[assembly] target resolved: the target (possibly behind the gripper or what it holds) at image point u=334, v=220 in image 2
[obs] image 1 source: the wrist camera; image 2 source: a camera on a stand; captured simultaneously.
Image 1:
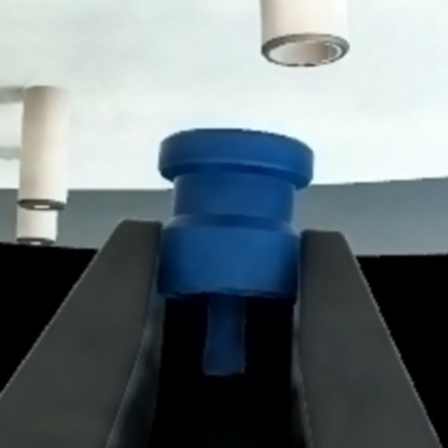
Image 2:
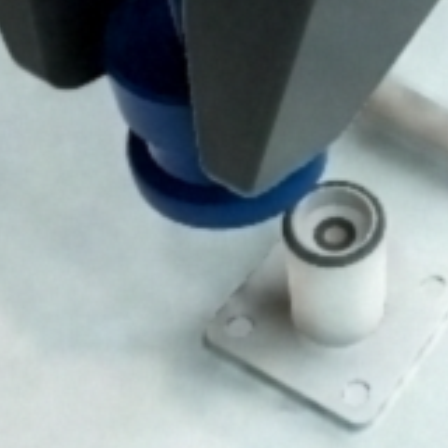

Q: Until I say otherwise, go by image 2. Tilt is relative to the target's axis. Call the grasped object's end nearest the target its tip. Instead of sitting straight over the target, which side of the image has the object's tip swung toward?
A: Right
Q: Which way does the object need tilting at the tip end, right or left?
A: Left
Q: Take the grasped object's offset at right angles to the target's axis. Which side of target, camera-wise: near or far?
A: Far.
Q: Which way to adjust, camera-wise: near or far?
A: Near.
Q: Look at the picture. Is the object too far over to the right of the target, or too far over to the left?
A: left
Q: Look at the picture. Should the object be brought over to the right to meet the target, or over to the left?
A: right
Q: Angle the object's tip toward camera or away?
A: away
